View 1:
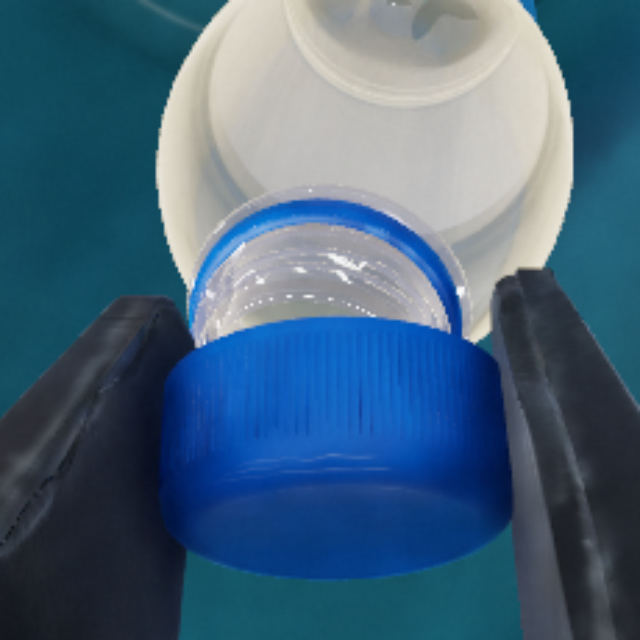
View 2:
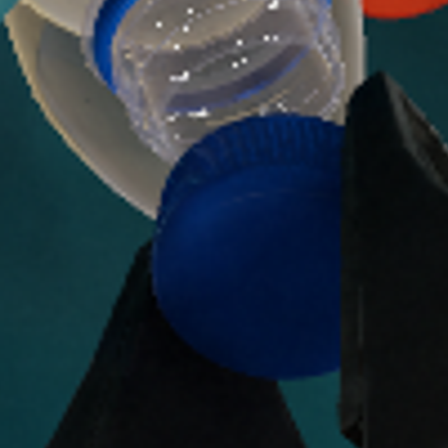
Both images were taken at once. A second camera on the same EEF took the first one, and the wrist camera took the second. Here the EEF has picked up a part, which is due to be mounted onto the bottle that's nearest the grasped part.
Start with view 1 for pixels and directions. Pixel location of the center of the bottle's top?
(309, 395)
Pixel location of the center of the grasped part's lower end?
(335, 400)
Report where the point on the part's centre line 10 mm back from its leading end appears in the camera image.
(338, 505)
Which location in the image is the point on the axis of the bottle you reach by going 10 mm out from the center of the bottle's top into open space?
(295, 454)
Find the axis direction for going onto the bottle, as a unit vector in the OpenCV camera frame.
[0.11, -0.35, 0.93]
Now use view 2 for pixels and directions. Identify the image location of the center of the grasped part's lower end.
(286, 221)
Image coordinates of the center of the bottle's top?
(248, 108)
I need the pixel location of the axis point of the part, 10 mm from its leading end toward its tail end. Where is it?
(282, 272)
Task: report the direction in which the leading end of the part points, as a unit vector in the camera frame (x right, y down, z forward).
[0.00, -0.56, 0.83]
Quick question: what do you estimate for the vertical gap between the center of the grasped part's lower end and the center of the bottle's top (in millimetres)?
11.4 mm
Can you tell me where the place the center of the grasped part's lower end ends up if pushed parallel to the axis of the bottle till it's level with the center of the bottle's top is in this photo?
(254, 149)
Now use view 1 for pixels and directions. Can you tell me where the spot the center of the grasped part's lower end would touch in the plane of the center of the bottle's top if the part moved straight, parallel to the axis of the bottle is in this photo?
(348, 334)
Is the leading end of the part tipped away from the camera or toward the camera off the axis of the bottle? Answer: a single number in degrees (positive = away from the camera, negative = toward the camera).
-28
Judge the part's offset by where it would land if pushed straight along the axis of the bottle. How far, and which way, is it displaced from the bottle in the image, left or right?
2.5 mm right
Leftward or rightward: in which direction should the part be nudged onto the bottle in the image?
Leftward
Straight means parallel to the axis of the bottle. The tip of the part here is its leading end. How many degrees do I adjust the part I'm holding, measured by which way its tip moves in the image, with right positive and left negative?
12°
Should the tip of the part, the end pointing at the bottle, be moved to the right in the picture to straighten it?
Yes
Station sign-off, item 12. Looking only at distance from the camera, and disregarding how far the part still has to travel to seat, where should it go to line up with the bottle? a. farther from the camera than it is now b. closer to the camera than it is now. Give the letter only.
a
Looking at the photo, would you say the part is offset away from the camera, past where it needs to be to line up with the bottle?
No
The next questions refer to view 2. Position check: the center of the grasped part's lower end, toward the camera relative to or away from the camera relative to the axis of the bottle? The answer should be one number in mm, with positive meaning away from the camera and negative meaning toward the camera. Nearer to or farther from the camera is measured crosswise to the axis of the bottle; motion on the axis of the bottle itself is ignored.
8.4
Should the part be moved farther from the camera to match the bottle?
No
